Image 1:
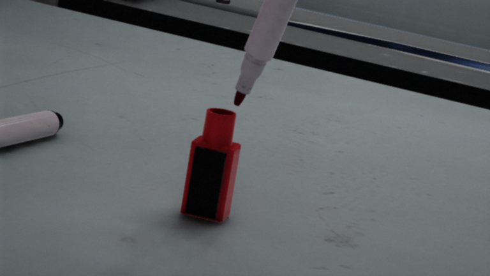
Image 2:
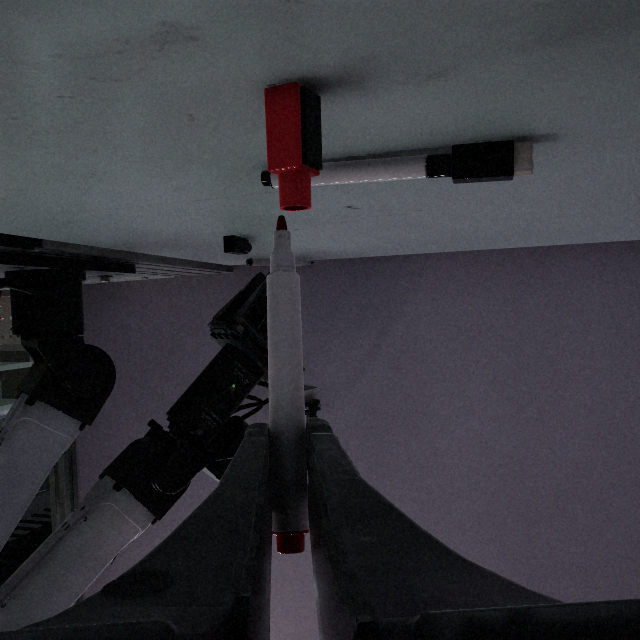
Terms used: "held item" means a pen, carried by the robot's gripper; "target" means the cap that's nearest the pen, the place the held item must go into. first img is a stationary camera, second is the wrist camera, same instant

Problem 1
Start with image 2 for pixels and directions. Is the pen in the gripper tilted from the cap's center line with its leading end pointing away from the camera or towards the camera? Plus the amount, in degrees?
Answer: 17° away
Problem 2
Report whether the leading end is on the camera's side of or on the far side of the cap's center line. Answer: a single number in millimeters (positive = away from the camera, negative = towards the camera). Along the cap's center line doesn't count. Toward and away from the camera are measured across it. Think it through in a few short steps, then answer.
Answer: Image 2: leading end at (281, 216), cap at (295, 208)
Image 1: leading end at (236, 104), cap at (221, 111)
Let g be the gap along the axis, d the offset away from image 2's camera, and s the offset to the right in image 2
s ≈ -4.1 mm
In image 2 it looks 2.1 mm out along the axis: 0.99 g + 0.17 d = 2.1
In image 1 it looks 4.1 mm across the axis (right is positive): -0.74 d - 0.67 s = 4.1
Solving: g = 2.4 mm, d = -1.8 mm
=> -1.8
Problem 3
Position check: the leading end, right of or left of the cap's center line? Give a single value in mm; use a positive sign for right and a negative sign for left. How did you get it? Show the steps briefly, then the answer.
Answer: Leading end at (281, 216), cap at (295, 208)
Gap along the axis ≈ 2.4 mm
Pushed straight in, it lands at (281, 207)
Its miss has a component of 14.5 px left
Scale that way ≈ 3.51 px/mm
Offset = 14.5 / 3.51 = 4.1 mm
=> -4.1
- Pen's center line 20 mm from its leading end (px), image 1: (260, 48)
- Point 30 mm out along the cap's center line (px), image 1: (237, 15)
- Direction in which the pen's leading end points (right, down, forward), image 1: [-0.36, 0.84, 0.41]
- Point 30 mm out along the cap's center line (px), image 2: (299, 312)
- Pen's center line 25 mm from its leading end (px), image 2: (283, 300)
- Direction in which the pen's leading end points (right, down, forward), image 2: [-0.05, -0.96, 0.27]
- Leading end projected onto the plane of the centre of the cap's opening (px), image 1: (235, 112)
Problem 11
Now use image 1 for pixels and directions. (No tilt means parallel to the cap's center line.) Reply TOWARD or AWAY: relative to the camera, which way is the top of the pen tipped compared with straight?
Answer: TOWARD
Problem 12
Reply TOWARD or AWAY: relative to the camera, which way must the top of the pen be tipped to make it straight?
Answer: AWAY
